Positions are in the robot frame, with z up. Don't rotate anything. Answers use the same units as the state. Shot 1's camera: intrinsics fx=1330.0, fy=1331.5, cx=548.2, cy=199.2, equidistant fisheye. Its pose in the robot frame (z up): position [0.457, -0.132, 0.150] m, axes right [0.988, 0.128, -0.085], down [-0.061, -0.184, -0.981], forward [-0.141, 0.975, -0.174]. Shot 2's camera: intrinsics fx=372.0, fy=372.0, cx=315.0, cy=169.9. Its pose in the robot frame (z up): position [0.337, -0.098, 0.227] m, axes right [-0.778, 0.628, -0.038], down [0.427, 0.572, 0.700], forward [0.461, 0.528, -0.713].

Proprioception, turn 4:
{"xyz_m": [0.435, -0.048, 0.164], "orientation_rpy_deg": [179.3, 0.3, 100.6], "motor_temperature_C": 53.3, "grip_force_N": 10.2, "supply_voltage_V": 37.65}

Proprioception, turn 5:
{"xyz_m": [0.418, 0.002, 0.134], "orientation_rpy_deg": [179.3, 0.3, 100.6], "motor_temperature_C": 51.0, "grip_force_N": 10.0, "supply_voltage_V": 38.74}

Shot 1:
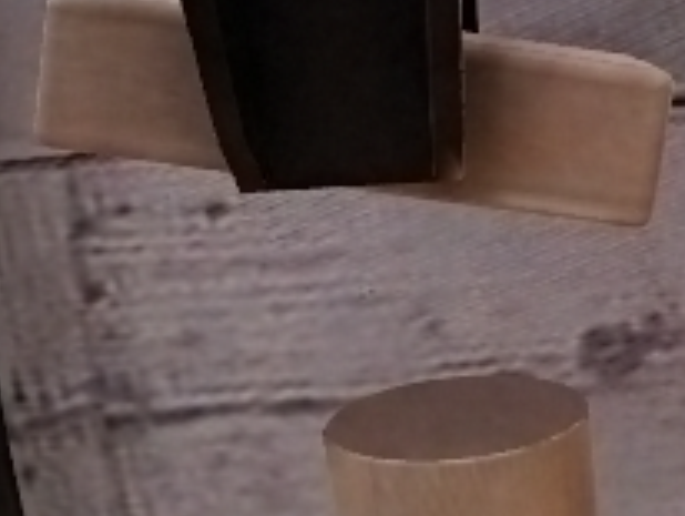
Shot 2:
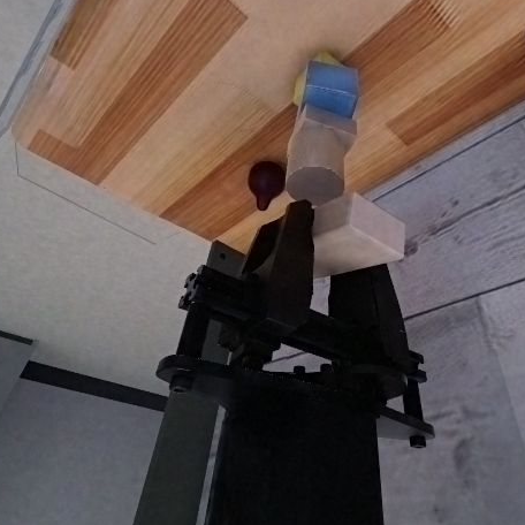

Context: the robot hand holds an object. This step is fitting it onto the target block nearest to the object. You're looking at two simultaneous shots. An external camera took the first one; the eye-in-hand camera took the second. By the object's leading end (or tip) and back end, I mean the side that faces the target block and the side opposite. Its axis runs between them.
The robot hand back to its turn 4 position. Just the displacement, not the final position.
[0.017, -0.050, 0.030]
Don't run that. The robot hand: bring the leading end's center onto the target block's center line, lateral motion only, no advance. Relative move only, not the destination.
[0.009, 0.000, 0.000]
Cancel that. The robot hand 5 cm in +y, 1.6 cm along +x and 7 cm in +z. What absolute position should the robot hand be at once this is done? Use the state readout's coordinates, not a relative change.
[0.434, 0.052, 0.204]
